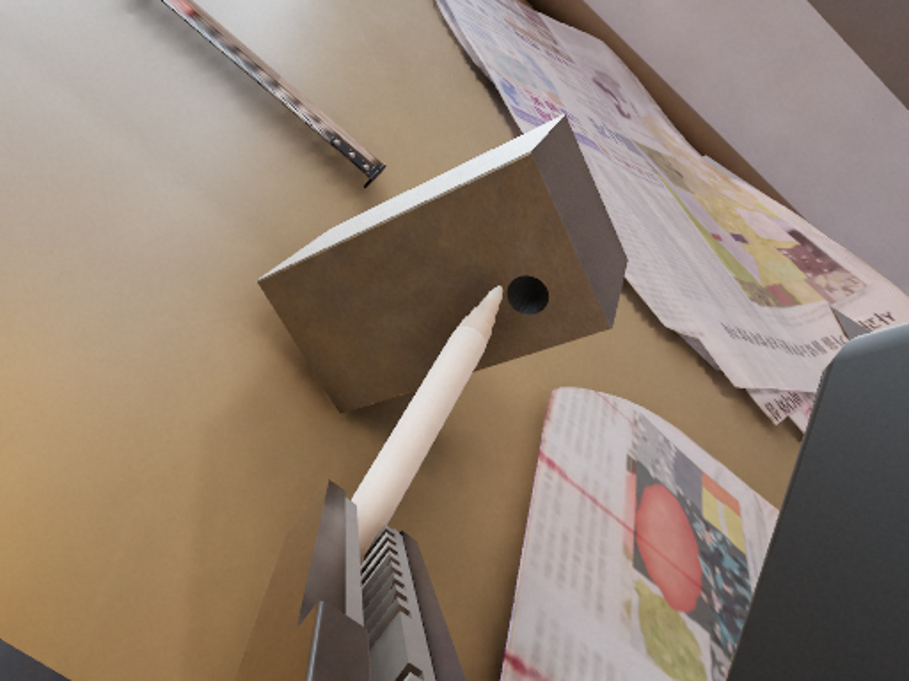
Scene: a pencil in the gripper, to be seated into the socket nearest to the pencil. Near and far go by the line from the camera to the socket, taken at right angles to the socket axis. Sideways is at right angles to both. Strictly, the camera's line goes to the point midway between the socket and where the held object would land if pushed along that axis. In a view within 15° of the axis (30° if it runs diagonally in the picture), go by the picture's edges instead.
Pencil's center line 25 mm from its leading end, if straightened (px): [470, 335]
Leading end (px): [500, 287]
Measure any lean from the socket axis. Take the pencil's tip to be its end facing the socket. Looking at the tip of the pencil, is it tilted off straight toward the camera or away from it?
Toward
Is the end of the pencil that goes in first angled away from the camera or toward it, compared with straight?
toward
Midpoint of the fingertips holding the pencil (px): [352, 540]
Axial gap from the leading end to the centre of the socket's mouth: 2.5 mm
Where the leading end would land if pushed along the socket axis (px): [502, 283]
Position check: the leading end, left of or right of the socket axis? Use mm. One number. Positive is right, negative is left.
-6.5
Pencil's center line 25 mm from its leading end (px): [455, 365]
